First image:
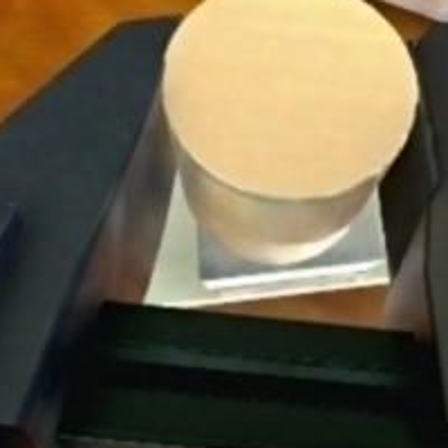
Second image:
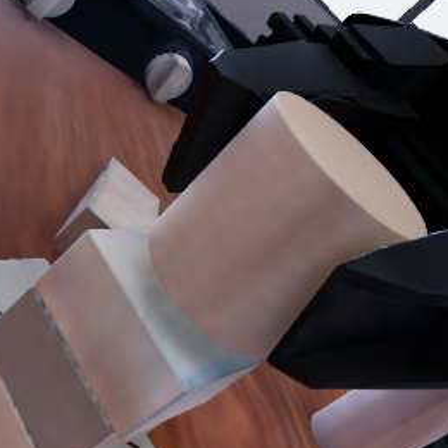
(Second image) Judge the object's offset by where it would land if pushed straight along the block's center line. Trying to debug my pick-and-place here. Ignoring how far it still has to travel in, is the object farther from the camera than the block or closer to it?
Closer
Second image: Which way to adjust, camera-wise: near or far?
Far.
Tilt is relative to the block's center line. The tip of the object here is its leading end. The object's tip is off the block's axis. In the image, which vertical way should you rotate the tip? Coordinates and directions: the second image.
Up
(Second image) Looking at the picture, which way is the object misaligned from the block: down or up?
Down
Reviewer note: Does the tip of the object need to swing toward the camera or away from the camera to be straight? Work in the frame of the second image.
The tip needs to swing 4.7° toward the camera.
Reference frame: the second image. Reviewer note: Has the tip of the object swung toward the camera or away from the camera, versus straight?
The tip has swung 4.7° away from the camera.
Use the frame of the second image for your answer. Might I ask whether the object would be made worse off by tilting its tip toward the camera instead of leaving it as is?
No
